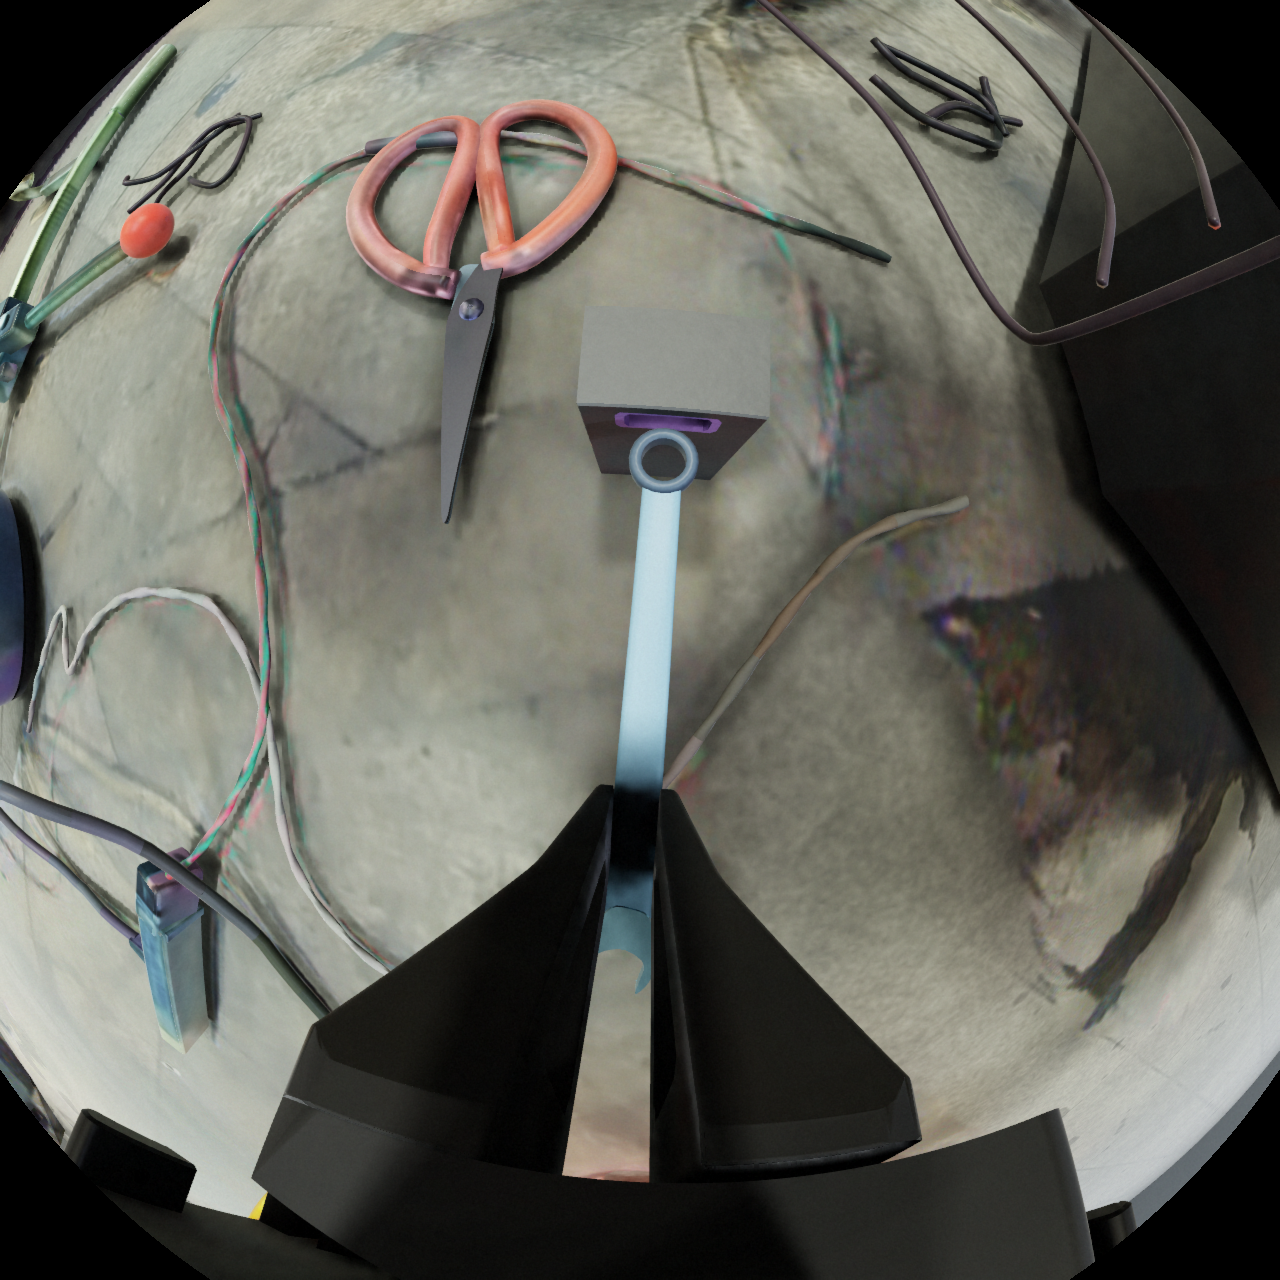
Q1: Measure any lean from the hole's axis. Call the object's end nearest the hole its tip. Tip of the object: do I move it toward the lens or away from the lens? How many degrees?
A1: Toward the lens, 6°
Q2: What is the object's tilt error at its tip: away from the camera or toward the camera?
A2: The tip is off by 6° away from the camera.
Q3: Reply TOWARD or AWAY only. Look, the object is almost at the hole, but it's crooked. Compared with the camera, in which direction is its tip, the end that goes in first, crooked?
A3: AWAY
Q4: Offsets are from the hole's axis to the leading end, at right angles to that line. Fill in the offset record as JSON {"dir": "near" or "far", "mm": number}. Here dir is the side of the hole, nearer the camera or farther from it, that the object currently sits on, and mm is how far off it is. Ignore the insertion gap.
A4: {"dir": "near", "mm": 5.5}
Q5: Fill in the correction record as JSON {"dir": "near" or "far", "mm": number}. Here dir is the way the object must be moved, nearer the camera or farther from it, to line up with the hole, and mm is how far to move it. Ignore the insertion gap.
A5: {"dir": "far", "mm": 5.5}
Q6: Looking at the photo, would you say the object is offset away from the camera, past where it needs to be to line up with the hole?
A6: No
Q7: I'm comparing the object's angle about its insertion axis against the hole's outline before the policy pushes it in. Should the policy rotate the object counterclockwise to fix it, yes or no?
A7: No.
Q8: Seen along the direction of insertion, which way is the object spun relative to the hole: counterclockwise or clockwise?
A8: It's spun counterclockwise.
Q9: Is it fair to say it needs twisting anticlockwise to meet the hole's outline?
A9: No
